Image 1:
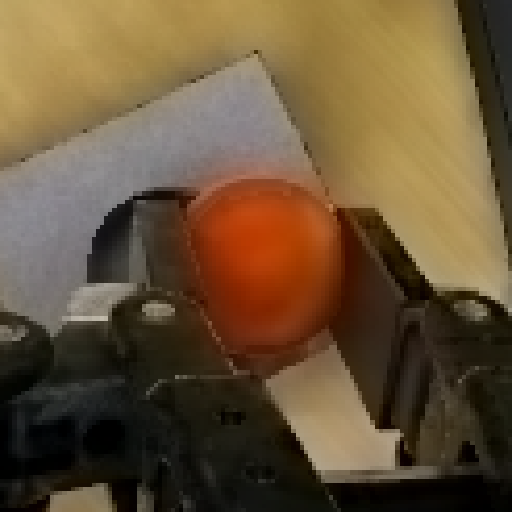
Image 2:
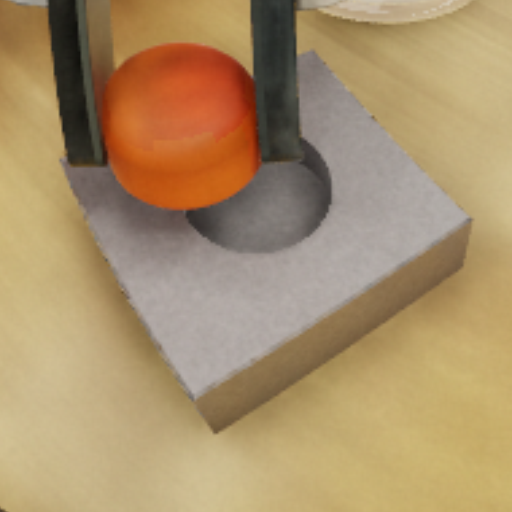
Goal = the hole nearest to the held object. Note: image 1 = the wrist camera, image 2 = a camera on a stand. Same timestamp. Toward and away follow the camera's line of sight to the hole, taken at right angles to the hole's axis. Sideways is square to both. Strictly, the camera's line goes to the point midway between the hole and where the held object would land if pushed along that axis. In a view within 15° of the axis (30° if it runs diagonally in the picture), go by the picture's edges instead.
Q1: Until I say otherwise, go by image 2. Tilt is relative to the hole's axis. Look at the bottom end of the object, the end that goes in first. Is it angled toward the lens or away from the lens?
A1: toward
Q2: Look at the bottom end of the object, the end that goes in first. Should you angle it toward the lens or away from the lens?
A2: away
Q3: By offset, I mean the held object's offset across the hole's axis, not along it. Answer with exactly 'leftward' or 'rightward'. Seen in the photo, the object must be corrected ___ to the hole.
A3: rightward
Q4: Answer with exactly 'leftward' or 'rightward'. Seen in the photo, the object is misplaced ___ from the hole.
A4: leftward
